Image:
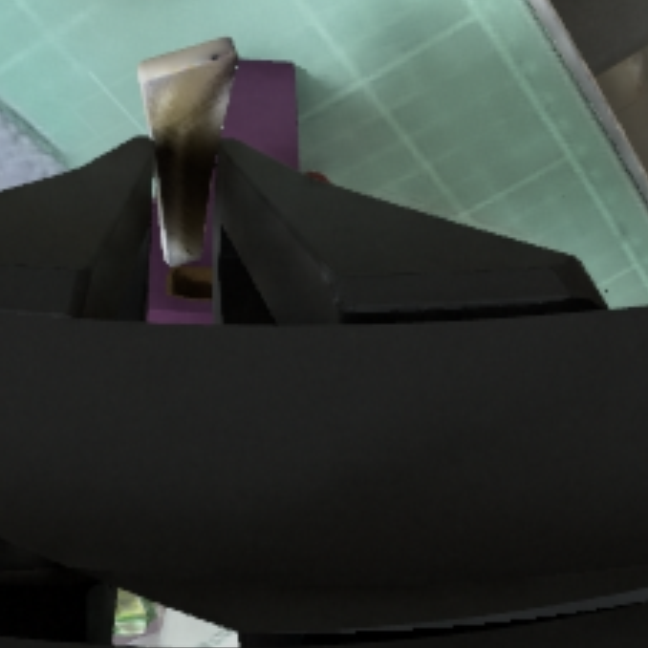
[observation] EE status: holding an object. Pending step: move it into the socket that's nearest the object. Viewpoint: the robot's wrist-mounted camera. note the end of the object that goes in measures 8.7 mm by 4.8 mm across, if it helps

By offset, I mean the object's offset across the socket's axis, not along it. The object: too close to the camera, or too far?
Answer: Too far
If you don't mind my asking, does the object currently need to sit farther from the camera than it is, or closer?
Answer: closer
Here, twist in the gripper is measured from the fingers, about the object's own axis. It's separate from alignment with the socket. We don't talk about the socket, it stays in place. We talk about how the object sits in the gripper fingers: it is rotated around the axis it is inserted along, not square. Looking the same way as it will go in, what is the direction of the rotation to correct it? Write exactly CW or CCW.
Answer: CW
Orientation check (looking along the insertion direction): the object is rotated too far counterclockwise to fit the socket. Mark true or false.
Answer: True
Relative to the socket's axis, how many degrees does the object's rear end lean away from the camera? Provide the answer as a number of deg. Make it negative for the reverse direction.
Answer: -7
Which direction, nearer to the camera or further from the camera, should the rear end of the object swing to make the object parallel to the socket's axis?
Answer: Further
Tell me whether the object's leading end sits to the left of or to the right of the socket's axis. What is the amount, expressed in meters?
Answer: Left, 0.004 m
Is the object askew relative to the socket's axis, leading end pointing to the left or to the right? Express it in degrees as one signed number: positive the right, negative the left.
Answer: 0
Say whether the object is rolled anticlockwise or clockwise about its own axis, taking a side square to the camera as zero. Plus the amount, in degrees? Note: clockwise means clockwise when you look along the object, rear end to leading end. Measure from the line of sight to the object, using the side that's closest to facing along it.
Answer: Anticlockwise, 15°
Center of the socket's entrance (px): (203, 283)
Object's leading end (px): (181, 254)
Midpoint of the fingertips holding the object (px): (184, 177)
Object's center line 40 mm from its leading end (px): (188, 68)
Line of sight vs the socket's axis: 43°
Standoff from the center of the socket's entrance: 0.005 m
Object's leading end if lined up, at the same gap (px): (205, 263)
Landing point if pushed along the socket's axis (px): (180, 274)
